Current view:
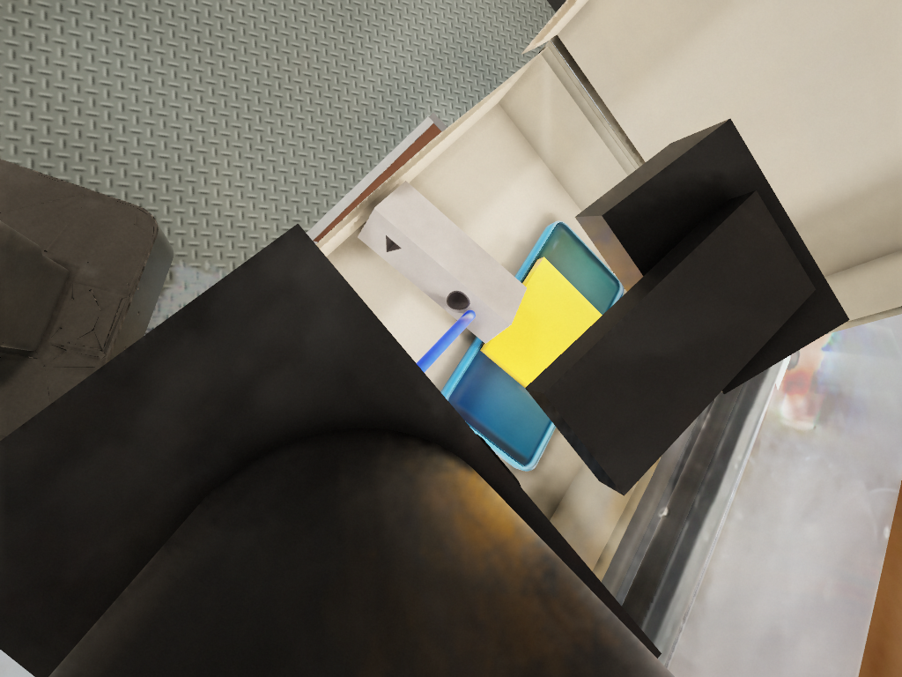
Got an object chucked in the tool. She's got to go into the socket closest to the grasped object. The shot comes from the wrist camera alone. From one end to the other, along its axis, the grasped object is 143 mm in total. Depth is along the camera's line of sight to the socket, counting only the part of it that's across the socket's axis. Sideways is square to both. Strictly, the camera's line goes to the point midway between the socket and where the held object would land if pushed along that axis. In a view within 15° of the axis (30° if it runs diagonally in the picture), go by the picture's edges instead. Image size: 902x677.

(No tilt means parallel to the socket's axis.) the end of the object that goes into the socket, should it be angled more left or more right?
left

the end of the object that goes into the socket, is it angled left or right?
right

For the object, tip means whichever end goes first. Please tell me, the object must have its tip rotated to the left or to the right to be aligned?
To the left.

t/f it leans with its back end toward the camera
false

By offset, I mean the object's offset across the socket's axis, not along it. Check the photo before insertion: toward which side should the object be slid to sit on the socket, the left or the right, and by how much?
The left, 10 mm

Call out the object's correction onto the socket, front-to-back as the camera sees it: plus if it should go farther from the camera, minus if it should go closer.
-2 mm
